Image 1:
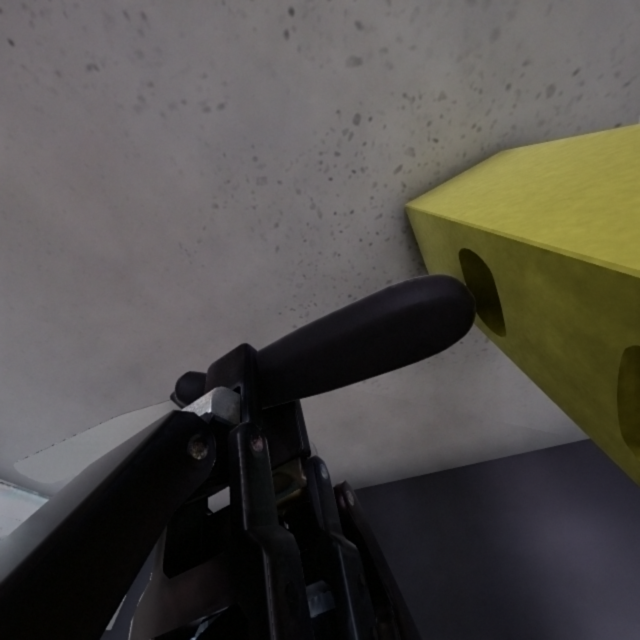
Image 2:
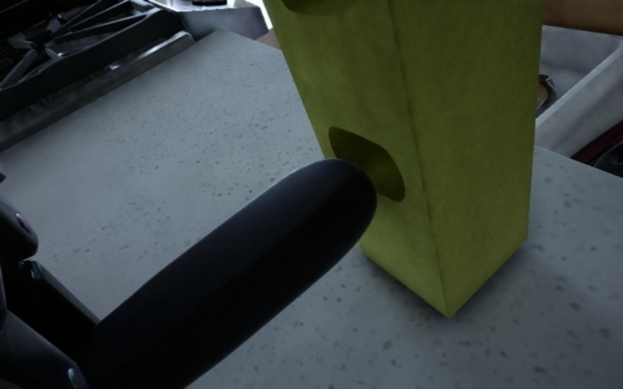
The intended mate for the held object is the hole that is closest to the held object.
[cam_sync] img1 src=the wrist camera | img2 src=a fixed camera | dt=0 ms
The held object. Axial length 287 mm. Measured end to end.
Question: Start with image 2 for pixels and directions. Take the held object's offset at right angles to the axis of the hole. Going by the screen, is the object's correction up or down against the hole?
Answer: The correction is up on the screen.

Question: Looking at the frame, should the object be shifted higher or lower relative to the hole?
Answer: Higher

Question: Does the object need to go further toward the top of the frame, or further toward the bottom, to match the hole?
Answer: Further toward the top
